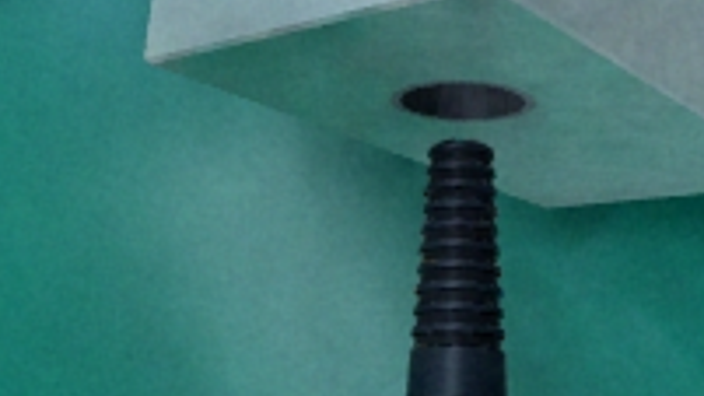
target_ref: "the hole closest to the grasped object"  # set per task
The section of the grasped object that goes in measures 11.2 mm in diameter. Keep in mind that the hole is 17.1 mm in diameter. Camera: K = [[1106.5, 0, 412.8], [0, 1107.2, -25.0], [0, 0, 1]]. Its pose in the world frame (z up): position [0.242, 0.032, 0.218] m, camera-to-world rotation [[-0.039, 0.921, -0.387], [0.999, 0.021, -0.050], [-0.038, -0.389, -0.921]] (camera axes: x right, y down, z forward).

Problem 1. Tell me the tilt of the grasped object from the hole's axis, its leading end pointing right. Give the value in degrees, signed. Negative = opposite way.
-0.1

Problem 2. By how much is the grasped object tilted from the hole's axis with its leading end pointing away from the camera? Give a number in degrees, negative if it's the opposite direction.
2.5

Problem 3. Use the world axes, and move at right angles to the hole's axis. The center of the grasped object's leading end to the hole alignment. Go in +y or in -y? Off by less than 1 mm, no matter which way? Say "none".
none

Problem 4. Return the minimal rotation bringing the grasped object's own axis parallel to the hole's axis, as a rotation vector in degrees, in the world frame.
[0, 3, 0]

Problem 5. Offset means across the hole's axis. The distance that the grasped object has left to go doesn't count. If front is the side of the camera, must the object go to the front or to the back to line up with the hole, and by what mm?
To the back, 6.8 mm.

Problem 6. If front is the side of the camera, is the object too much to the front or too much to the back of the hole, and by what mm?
Too much to the front, 6.8 mm.

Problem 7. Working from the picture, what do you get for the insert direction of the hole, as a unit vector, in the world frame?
[-1.00, 0.00, 0.00]

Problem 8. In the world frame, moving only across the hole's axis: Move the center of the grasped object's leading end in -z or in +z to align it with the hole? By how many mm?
-z, 6.8 mm

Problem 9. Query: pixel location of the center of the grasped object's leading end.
(461, 145)

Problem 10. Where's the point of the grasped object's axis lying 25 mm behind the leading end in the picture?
(457, 349)

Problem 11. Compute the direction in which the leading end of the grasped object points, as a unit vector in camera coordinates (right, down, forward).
[0.04, -0.90, 0.43]

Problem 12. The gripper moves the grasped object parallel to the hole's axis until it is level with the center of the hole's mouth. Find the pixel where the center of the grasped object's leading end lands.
(462, 87)

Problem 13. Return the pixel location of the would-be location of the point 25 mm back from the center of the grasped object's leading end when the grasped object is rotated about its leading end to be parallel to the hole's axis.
(457, 350)

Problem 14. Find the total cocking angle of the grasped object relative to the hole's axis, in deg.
2.5 deg
